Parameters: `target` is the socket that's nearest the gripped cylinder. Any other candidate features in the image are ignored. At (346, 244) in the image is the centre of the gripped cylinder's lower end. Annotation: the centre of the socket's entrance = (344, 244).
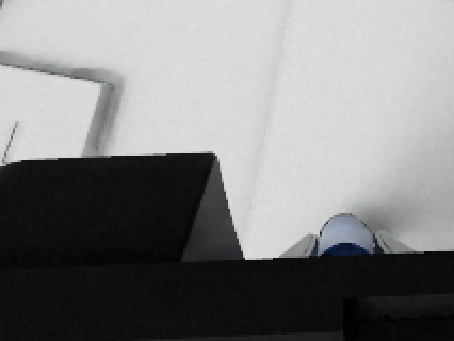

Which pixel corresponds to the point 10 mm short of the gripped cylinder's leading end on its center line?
(346, 250)
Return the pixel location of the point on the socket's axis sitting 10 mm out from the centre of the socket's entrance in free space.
(341, 248)
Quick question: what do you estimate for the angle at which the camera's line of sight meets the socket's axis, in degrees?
8
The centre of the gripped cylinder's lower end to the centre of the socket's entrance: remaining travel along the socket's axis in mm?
Can't tell exactly when looking along the axis: roughly 0 to 13 mm. A look from the side would help.
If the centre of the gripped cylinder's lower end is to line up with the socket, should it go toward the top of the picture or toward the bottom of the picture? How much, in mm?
0.1 mm down
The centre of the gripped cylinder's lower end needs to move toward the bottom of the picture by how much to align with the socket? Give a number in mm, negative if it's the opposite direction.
0.1
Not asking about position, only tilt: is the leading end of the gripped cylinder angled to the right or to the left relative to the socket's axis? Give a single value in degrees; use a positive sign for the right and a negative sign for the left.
-6
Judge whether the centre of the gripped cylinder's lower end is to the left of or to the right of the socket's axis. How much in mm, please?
0.5 mm right
